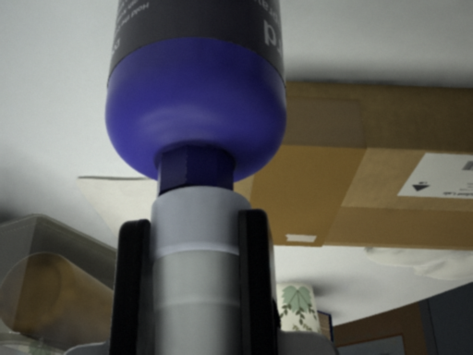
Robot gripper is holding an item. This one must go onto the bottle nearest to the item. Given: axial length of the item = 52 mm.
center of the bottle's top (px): (194, 202)
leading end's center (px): (201, 208)
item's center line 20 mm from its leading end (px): (201, 286)
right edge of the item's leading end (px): (251, 208)
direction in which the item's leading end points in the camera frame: [-0.02, -0.88, 0.47]
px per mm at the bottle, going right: 4.0
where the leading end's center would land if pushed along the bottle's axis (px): (202, 201)
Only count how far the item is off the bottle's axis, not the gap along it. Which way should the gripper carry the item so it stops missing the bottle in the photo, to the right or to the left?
It should carry it to the left.
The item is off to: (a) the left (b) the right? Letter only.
b
